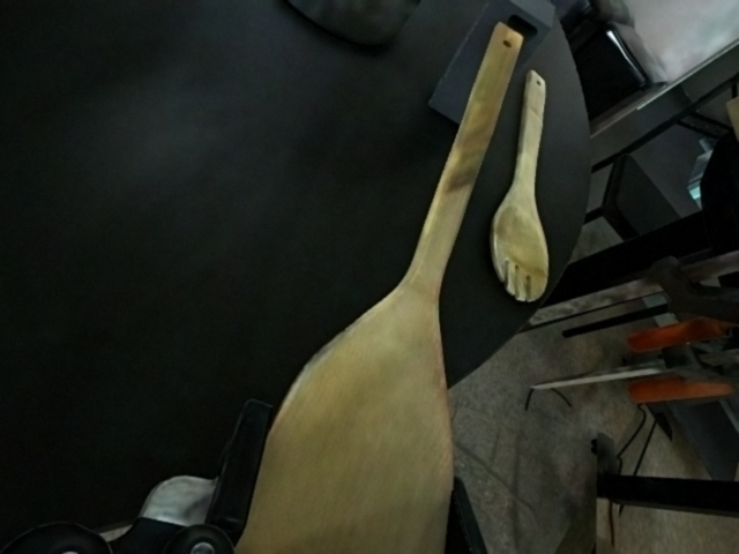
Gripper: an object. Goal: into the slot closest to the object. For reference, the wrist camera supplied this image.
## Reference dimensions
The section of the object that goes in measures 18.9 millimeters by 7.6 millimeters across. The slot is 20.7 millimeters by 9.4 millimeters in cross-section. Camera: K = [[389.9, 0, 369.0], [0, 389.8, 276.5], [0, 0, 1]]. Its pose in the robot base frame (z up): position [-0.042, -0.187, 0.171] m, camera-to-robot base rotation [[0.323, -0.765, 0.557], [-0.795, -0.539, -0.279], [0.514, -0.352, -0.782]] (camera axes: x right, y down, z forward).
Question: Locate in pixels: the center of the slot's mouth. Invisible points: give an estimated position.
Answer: (521, 28)
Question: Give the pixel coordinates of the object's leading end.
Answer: (509, 33)
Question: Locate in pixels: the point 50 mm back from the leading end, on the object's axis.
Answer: (494, 76)
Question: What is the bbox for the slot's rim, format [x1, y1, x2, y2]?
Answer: [505, 14, 537, 41]
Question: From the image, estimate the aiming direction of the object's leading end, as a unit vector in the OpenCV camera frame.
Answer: [0.34, -0.79, 0.50]
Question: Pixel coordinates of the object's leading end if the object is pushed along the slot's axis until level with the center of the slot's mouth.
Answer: (512, 22)
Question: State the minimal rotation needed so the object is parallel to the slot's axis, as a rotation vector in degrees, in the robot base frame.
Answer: [0, 4, -1]
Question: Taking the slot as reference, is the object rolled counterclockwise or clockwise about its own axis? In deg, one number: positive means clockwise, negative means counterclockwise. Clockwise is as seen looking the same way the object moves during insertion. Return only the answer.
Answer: -0.5
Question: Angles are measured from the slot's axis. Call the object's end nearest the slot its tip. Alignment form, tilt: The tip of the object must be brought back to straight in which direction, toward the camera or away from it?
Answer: The tip must be brought back 3.5° away from the camera.
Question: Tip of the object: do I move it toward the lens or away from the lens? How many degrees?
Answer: Away from the lens, 3.5°
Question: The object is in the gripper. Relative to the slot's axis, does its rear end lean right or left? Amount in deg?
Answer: Left, 1.2 deg
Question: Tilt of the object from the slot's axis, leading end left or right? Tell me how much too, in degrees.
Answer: Right, 1.2 deg
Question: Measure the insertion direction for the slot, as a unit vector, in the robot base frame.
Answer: [1.00, 0.00, 0.00]
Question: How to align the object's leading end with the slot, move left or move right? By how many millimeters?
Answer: Right, 6.6 mm
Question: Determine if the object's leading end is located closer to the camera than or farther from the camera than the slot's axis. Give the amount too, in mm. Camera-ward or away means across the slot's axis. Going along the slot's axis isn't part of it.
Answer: Closer, 2.8 mm
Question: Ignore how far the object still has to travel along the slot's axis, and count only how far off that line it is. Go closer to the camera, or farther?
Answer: Farther.
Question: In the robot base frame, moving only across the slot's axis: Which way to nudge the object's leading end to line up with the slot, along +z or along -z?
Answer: +z
